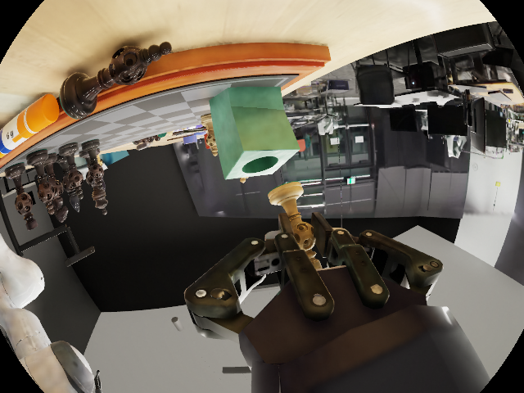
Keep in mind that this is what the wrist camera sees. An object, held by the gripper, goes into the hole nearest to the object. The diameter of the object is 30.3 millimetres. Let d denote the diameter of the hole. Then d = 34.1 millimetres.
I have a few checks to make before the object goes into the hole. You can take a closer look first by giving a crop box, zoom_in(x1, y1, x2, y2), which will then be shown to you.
zoom_in(200, 110, 360, 270)
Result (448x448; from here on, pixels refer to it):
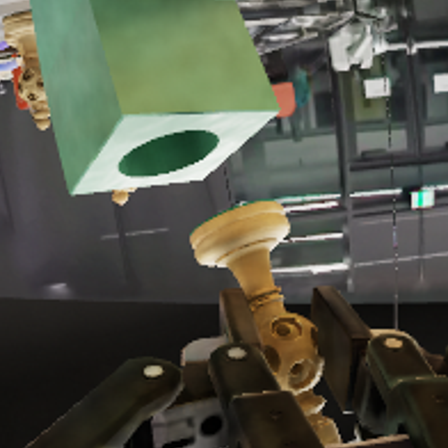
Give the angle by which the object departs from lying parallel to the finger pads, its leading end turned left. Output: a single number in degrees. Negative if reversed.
15
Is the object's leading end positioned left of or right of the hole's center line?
Right
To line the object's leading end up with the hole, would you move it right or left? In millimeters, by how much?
Left, 13.6 mm
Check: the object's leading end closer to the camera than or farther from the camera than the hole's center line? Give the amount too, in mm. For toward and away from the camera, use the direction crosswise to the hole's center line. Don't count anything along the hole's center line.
Closer, 1.0 mm
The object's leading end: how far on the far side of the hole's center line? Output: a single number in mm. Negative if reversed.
-1.0
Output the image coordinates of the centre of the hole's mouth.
(168, 155)
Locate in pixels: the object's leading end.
(235, 219)
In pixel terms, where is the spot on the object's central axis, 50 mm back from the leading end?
(289, 375)
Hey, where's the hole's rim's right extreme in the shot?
(219, 138)
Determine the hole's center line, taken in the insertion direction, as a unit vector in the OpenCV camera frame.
[-0.28, -0.94, 0.21]
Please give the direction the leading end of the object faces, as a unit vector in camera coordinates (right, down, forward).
[-0.30, -0.92, 0.26]
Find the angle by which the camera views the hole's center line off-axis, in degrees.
69°
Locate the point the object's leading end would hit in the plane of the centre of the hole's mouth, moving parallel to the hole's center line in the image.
(209, 141)
